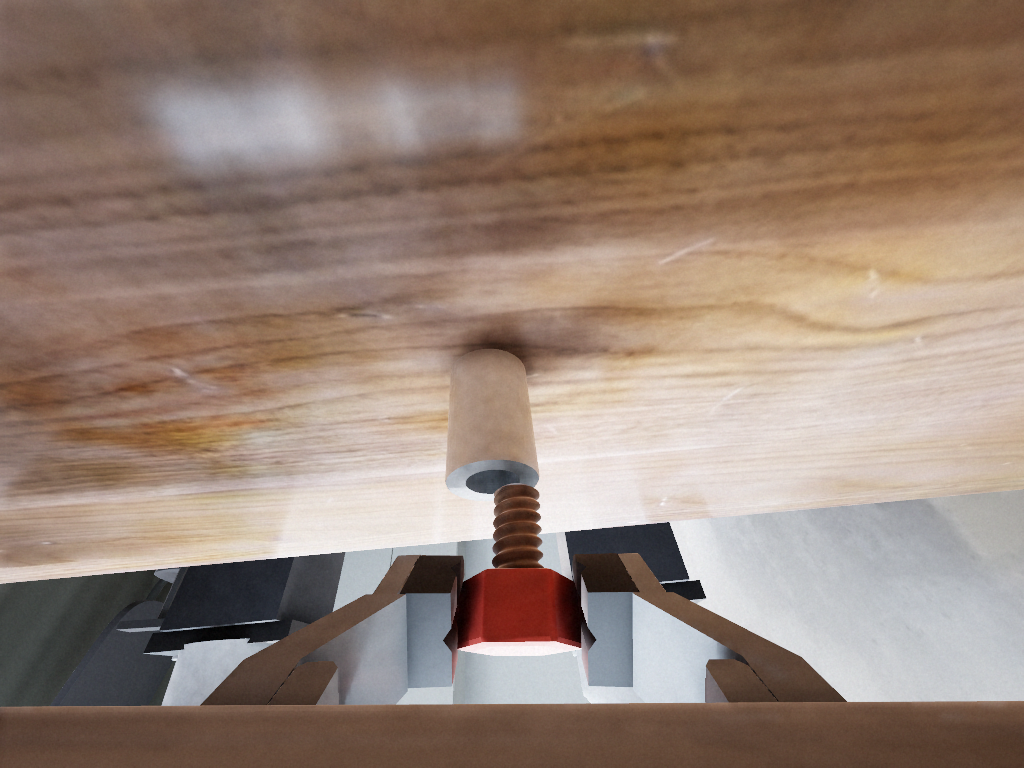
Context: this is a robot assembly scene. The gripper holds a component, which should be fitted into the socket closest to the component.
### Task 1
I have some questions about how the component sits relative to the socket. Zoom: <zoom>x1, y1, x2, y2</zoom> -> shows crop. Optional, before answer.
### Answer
<zoom>320, 390, 640, 710</zoom>
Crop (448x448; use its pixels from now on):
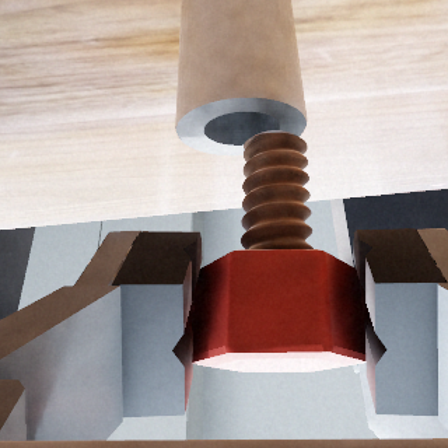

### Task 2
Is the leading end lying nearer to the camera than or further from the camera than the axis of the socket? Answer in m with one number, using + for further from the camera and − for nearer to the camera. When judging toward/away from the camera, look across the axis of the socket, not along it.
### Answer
0.0003

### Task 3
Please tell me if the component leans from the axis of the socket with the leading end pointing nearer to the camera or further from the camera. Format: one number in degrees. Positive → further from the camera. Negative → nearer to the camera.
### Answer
2

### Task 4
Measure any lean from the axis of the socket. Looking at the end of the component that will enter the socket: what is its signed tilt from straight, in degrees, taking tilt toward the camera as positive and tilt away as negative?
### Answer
-2°

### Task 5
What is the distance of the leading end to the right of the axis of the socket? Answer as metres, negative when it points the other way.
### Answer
0.0063

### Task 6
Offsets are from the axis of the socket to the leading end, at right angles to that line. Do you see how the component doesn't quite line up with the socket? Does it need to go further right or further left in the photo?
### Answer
It needs to go further left.

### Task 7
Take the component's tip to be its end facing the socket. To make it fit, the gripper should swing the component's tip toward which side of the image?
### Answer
Left

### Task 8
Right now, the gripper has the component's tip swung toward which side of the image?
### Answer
Right

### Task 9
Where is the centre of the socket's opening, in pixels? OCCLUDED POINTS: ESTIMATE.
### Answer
(242, 129)

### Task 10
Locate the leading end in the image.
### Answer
(275, 142)

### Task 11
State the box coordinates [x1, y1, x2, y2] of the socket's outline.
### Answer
[203, 111, 279, 145]

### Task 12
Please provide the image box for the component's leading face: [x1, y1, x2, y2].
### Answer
[243, 127, 307, 155]

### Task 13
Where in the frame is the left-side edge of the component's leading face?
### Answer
(243, 142)

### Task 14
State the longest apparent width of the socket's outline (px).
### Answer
76

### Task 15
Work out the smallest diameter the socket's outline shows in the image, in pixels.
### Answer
34

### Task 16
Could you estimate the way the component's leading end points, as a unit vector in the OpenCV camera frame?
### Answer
[0.00, -0.74, 0.67]

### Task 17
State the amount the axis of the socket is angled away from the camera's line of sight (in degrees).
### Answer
65

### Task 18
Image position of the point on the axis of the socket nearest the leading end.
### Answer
(242, 144)

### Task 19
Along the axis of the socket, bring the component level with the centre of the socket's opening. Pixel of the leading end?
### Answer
(274, 127)
